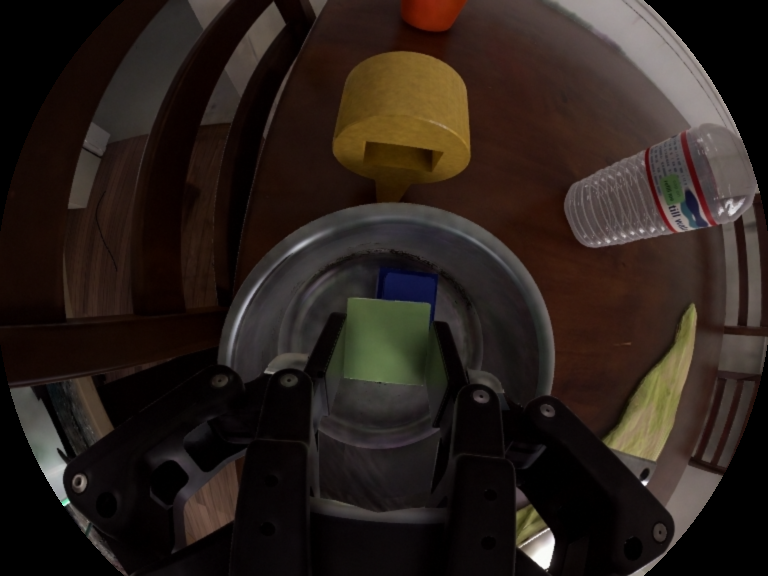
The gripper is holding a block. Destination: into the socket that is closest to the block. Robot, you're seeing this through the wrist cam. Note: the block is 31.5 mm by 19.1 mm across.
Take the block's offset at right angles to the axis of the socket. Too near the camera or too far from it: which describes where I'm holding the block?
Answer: Too far from it.
